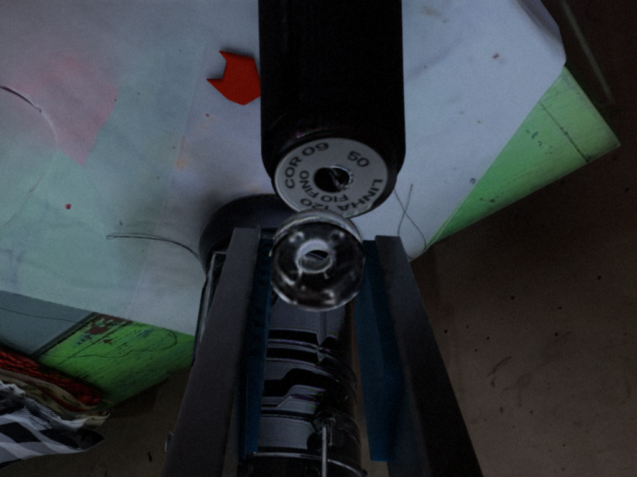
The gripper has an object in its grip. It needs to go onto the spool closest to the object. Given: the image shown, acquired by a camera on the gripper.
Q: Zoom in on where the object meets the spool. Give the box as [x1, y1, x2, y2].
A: [210, 60, 480, 330]
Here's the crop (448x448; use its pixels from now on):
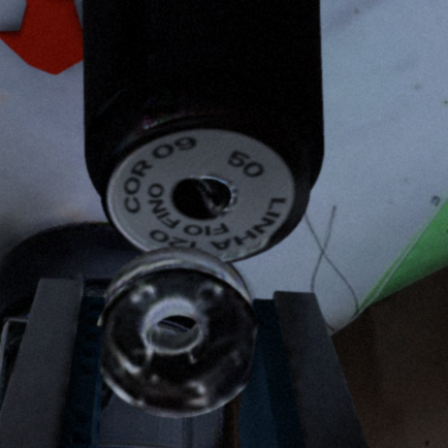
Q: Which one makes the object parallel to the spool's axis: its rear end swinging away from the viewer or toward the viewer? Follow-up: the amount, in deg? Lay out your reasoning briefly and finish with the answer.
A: If it were straight, the object would be seen about 51° from end-on
It's seen about 26° from end-on
Its rear end leans 51 - 26 = 25° toward the viewer, so its leading end points away from the viewer
Answer: Away, 25°
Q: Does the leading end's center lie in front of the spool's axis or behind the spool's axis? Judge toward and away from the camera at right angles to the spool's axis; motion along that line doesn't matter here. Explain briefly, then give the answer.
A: Leading end at (176, 314), spool at (205, 197)
Gap along the axis ≈ 20.8 mm
Pushed straight on, it lands at (177, 208)
Its miss has a component of 10.7 px away from the viewer
Scale that way ≈ 4.65 px/mm
Offset = 10.7 / 4.65 = 2.3 mm
Answer: Behind
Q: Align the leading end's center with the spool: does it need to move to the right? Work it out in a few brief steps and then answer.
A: Leading end at (176, 314), spool at (205, 197)
Gap along the axis ≈ 20.8 mm
Pushed straight on, it lands at (177, 208)
Its miss has a component of 28.0 px to the left
Scale that way ≈ 6.56 px/mm
Offset = 28.0 / 6.56 = 4.3 mm
Answer: Yes
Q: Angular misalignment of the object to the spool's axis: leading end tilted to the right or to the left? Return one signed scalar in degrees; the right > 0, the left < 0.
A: -2
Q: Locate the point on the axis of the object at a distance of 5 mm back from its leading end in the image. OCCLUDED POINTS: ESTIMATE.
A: (176, 330)
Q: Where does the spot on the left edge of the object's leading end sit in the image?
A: (100, 315)
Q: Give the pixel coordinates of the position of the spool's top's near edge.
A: (206, 115)
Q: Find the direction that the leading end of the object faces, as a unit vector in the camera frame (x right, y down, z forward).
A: [-0.03, -0.42, 0.91]
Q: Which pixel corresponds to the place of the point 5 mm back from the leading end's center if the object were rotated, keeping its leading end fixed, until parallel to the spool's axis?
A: (175, 342)
